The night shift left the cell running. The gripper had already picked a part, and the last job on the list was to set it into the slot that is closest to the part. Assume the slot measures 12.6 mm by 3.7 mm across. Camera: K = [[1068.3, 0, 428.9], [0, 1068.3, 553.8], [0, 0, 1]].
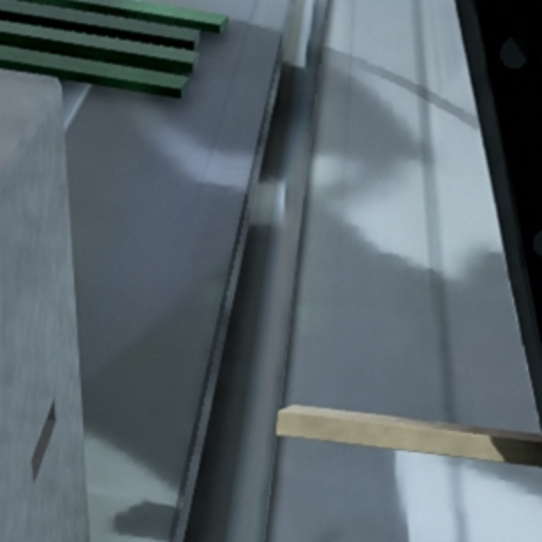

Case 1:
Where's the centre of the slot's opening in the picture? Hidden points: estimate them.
(44, 439)

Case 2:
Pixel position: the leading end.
(281, 419)

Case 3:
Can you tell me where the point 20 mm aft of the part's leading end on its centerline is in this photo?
(439, 437)

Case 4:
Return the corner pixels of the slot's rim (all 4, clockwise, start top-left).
(53, 398), (55, 422), (34, 483), (31, 459)

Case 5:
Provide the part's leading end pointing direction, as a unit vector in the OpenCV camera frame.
[-0.99, -0.13, 0.08]

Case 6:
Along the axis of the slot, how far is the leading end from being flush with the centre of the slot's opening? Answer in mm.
29.0 mm

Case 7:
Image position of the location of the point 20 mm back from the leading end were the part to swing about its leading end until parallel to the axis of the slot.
(438, 435)

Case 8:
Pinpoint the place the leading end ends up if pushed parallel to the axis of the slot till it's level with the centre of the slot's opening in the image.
(42, 393)

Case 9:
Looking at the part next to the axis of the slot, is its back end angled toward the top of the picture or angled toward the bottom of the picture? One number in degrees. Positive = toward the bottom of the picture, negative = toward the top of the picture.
1

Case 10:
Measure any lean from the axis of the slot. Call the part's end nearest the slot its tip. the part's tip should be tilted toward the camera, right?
yes

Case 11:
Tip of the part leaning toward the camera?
No

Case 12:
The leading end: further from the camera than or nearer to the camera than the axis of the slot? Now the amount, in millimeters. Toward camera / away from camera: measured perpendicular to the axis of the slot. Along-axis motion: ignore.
3.1 mm nearer

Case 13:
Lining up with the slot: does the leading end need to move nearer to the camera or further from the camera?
Further

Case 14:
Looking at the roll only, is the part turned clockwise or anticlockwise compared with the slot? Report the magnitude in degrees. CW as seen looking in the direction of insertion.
31 degrees clockwise

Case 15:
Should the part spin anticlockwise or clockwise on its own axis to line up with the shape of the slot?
Anticlockwise

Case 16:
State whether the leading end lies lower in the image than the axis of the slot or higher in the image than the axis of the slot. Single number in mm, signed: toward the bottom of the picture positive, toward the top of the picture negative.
-5.7

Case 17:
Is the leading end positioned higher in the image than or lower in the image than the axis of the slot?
Higher

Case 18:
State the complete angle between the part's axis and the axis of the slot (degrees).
13
